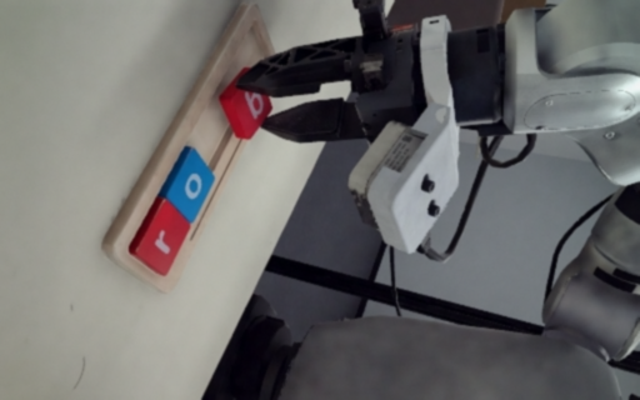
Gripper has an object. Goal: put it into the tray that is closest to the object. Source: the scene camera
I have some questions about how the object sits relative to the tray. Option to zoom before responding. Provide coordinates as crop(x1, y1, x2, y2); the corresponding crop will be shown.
crop(20, 0, 350, 330)
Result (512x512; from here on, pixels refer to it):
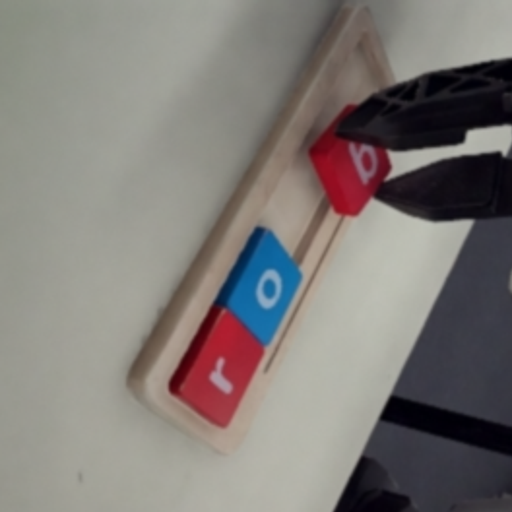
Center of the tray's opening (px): (331, 148)
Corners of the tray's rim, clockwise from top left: (366, 26), (390, 89), (295, 275), (256, 223)
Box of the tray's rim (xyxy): [256, 26, 390, 275]
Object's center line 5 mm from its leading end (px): (353, 160)
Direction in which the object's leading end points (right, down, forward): [-0.88, -0.17, 0.44]
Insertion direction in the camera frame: [-0.92, -0.20, 0.33]
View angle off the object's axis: 53 degrees
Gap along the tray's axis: 4 mm
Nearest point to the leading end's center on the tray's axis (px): (341, 149)
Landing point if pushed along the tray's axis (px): (333, 158)
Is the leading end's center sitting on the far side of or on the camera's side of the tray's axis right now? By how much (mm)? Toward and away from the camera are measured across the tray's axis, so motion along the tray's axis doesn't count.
2 mm to the far side
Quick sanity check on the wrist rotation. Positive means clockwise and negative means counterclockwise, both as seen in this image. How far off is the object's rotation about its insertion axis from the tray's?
11°
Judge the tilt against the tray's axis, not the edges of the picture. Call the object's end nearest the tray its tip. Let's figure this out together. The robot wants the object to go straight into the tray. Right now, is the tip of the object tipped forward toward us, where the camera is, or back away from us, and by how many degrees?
Back away from us, 6 degrees.
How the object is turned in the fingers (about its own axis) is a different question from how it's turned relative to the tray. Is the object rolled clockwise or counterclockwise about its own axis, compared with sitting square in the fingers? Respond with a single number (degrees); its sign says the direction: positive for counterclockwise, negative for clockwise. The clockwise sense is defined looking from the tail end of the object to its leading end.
-9
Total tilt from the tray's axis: 7 degrees
